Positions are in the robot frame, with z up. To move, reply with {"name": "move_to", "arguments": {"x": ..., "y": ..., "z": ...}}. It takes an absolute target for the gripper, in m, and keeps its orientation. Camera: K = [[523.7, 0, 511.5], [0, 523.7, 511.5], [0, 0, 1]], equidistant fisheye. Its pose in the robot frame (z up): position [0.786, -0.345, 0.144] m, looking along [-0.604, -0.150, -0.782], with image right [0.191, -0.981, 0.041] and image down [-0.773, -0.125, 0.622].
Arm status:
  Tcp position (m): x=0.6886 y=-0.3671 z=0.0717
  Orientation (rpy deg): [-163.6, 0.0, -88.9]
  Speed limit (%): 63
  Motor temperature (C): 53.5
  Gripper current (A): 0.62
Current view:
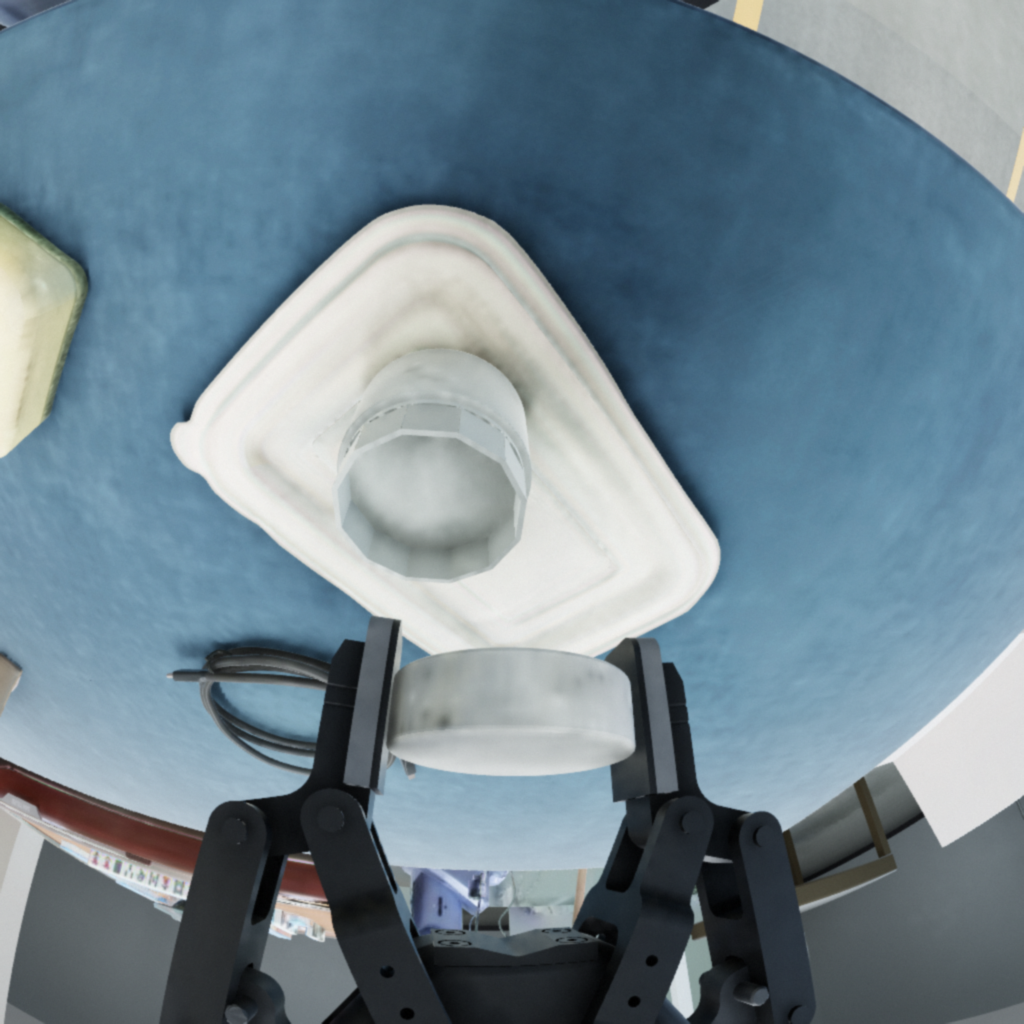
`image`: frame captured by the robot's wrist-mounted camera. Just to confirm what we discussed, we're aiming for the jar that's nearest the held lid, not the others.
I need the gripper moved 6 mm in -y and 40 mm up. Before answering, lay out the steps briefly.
Now at x=0.6886 y=-0.3671 z=0.0717
Move by x=0.0000 y=-0.0060 z=0.0400
x: 0.6886 + 0.0000 = 0.6886
y: -0.3671 - 0.0060 = -0.3731
z: 0.0717 + 0.0400 = 0.1117
Answer: {"name": "move_to", "arguments": {"x": 0.6886, "y": -0.3731, "z": 0.1117}}
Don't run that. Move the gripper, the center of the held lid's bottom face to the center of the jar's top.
{"name": "move_to", "arguments": {"x": 0.7099, "y": -0.3439, "z": 0.0387}}
